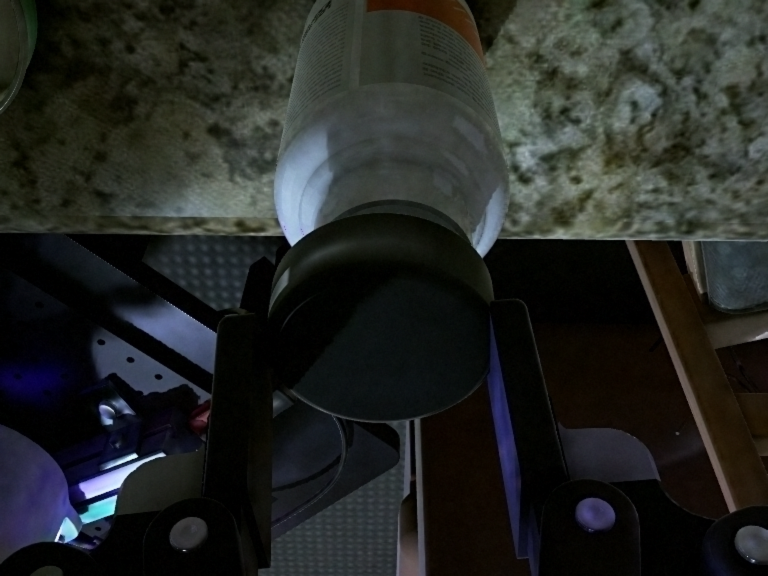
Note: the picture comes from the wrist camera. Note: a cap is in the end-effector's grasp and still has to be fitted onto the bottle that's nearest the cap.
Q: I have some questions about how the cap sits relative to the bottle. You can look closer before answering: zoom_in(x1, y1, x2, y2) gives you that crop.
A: zoom_in(180, 130, 520, 470)
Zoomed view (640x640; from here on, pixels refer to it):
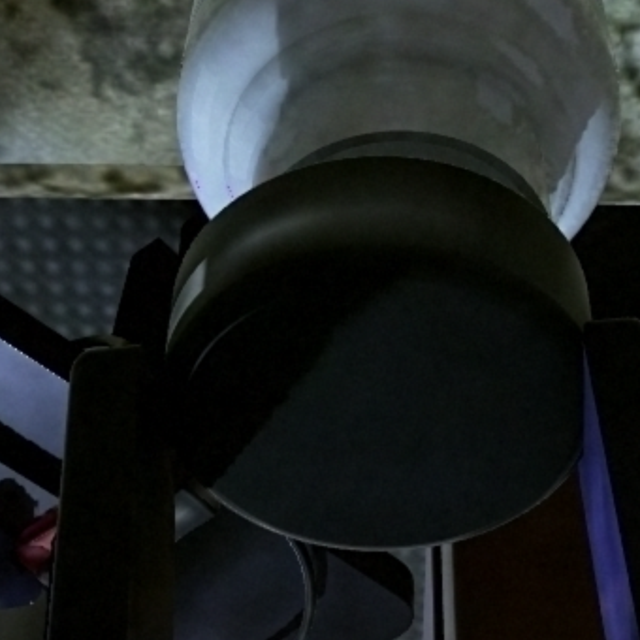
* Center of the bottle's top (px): (400, 261)
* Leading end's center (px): (380, 315)
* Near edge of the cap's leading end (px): (379, 151)
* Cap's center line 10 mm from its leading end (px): (381, 390)
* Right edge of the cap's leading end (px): (587, 313)
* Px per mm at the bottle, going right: 9.9
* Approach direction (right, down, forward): [0.00, -0.63, 0.77]
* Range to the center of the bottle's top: 15.7 cm
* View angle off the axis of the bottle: 38°
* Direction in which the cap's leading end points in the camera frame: [-0.01, -0.69, 0.73]
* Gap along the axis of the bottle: 8.4 mm
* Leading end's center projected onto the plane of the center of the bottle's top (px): (380, 262)

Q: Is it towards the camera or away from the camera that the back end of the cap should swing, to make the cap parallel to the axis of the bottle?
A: Towards

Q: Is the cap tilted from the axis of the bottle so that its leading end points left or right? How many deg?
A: Left, 1°
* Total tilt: 4°
